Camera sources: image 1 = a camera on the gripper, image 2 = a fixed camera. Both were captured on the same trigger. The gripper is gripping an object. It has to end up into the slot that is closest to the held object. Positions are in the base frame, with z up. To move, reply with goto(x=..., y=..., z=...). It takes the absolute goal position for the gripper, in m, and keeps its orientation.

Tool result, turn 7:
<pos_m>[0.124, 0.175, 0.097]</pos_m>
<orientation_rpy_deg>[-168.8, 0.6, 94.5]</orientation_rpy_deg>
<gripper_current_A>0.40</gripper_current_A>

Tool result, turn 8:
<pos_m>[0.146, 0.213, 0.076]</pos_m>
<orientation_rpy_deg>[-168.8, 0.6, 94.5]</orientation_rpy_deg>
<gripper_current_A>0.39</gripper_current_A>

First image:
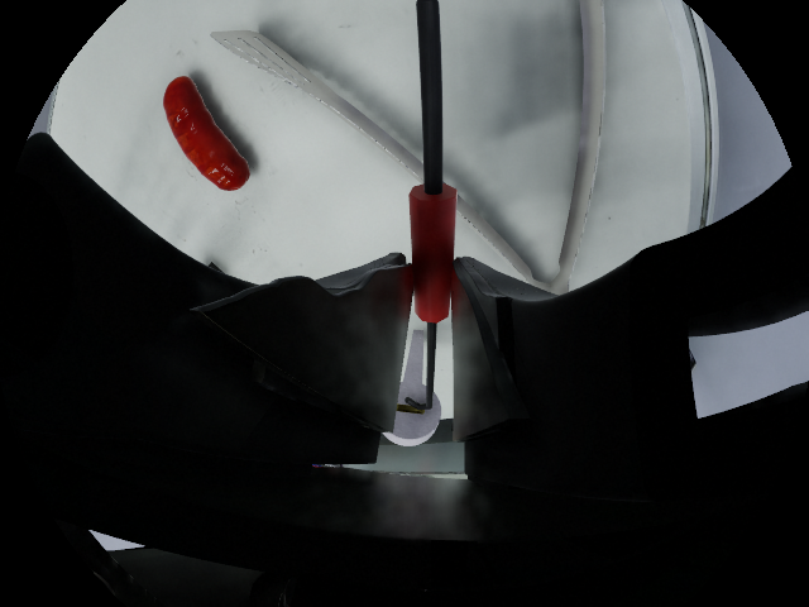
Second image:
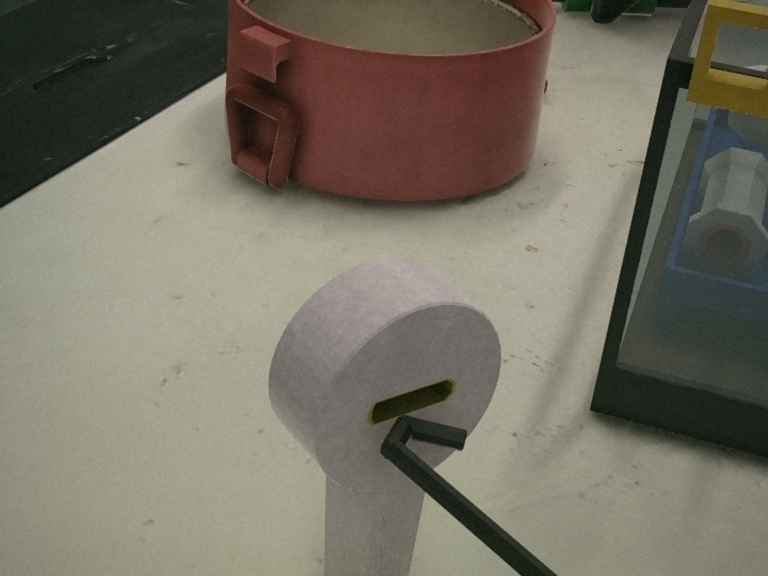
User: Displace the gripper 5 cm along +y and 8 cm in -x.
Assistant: goto(x=0.066, y=0.263, z=0.076)
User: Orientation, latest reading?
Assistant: [-168.8, 0.6, 94.5]
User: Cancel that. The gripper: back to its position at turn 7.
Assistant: goto(x=0.124, y=0.175, z=0.097)
